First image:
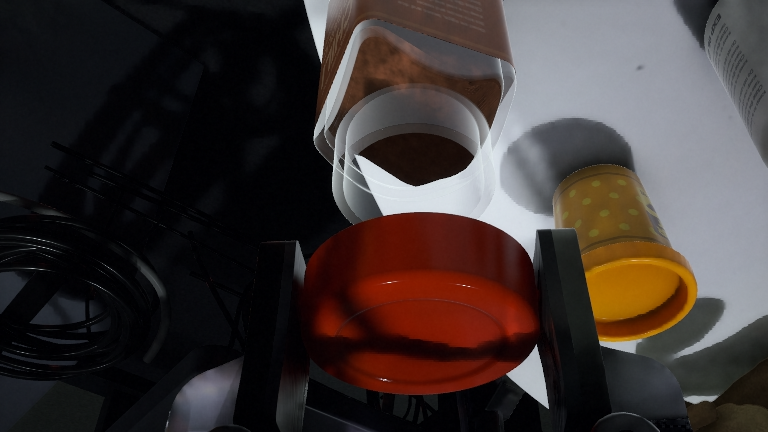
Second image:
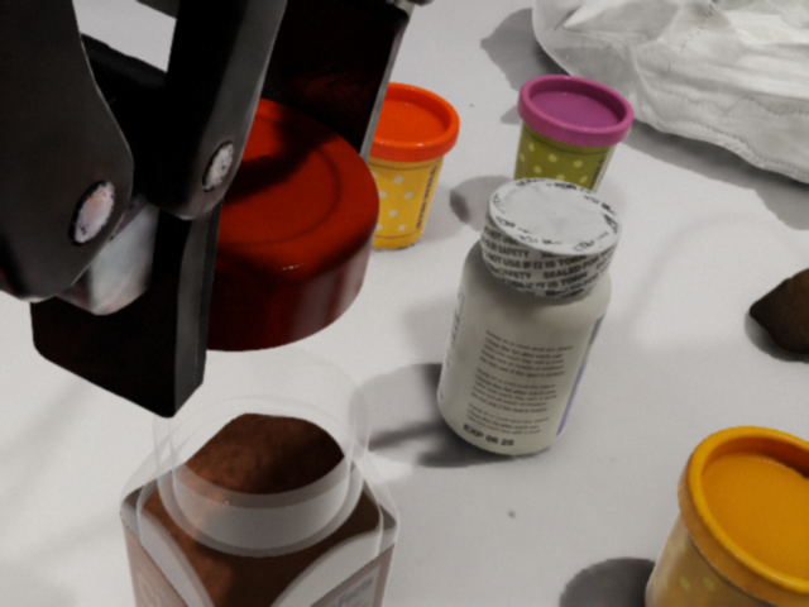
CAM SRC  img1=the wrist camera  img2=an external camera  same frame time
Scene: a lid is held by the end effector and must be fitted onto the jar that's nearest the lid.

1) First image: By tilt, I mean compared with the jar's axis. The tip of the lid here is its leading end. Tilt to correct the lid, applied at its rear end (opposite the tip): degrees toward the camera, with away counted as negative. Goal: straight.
6.5°
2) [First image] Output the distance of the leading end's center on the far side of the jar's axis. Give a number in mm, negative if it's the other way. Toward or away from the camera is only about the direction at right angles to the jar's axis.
-8.0
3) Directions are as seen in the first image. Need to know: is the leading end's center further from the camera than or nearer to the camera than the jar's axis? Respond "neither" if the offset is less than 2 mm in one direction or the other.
nearer
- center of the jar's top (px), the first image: [413, 188]
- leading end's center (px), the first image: [418, 281]
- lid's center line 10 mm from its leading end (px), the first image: [420, 326]
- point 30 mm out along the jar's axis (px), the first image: [416, 288]
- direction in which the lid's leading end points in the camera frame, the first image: [0.00, -0.79, 0.62]
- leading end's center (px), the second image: [223, 244]
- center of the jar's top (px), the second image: [263, 416]
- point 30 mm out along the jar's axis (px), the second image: [267, 288]
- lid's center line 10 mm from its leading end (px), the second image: [229, 192]
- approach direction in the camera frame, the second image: [-0.13, 0.74, 0.66]
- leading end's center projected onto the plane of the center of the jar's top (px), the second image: [226, 398]
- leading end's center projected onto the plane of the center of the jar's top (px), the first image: [414, 162]
